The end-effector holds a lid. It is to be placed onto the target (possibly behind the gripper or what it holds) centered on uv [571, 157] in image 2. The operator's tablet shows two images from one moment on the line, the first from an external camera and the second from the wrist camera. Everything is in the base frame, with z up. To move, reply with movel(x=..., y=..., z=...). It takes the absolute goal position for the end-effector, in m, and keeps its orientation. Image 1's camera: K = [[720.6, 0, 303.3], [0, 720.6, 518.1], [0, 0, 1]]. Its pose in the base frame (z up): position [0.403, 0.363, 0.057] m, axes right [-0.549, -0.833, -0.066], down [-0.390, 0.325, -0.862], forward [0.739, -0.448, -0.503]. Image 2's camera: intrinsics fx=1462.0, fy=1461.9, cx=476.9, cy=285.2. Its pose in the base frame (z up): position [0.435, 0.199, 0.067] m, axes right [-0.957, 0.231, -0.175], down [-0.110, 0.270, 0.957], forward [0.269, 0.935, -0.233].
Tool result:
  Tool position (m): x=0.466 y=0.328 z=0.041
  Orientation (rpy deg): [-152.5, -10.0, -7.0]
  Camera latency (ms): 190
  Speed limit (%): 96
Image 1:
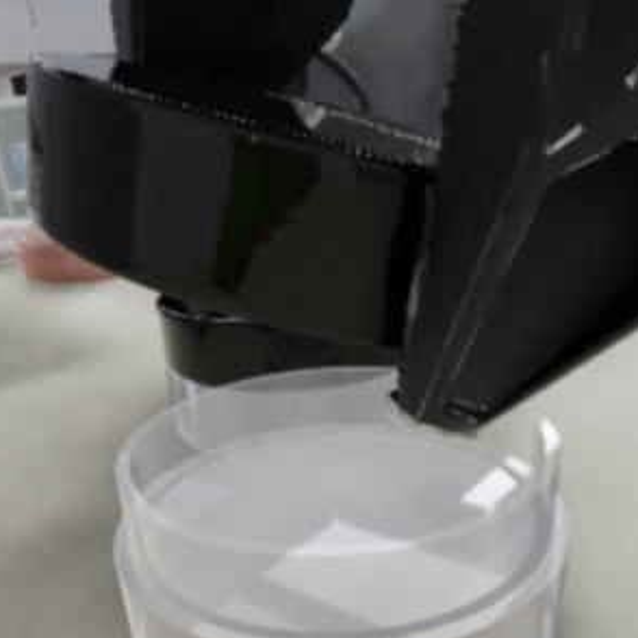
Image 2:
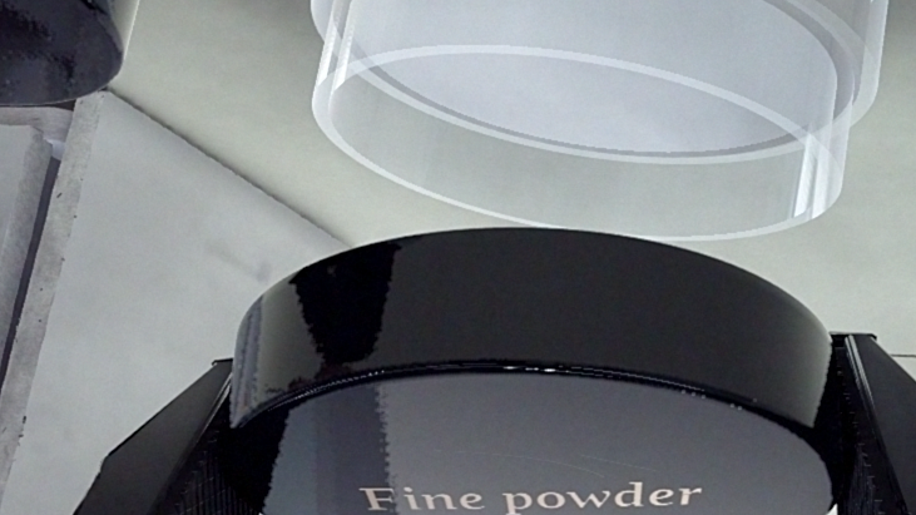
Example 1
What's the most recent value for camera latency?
190 ms
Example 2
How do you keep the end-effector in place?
movel(x=0.466, y=0.328, z=0.041)
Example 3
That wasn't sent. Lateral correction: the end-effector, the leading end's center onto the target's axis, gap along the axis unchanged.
movel(x=0.466, y=0.327, z=0.041)
